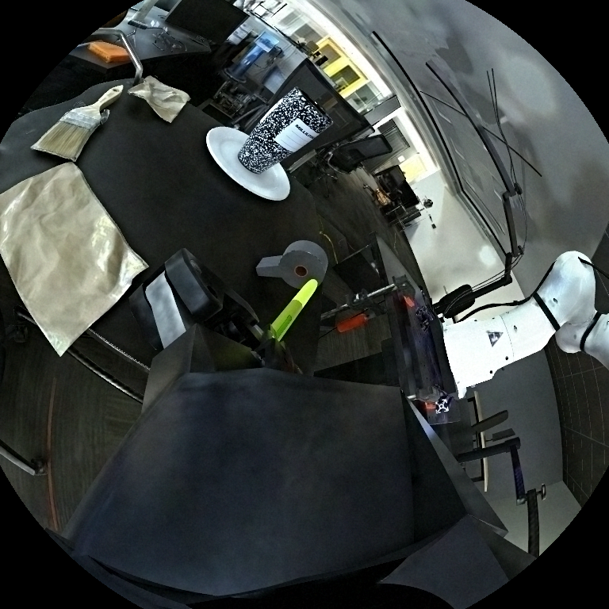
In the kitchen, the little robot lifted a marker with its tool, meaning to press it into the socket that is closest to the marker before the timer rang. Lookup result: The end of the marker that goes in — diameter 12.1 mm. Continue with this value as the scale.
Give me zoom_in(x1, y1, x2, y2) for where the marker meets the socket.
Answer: zoom_in(260, 230, 360, 330)
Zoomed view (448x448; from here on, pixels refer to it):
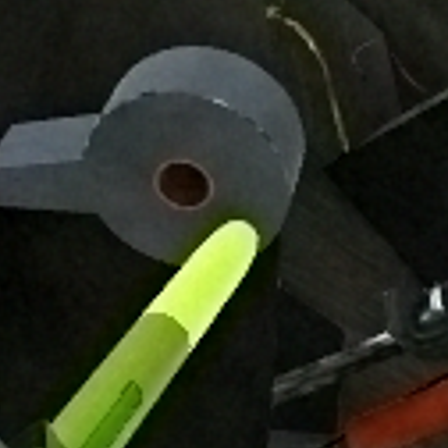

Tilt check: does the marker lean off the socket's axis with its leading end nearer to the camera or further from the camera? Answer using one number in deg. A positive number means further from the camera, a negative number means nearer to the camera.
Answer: +9

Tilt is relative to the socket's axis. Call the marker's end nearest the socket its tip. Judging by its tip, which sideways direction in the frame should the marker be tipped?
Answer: Left

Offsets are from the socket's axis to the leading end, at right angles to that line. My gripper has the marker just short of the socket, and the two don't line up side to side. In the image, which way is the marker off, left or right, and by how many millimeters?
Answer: Right, 18 mm

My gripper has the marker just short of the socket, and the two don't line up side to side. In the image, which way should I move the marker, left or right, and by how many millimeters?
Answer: Left, 18 mm

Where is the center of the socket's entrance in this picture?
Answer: (183, 184)

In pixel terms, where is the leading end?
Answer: (240, 236)

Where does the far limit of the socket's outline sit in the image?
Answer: (176, 204)

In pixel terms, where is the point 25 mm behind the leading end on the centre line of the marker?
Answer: (205, 282)

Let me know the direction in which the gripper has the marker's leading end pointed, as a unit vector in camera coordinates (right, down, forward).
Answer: [0.35, -0.48, 0.81]

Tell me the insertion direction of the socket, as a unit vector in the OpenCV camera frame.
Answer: [0.23, -0.66, 0.72]

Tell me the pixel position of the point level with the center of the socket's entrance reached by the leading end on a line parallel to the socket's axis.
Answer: (251, 205)
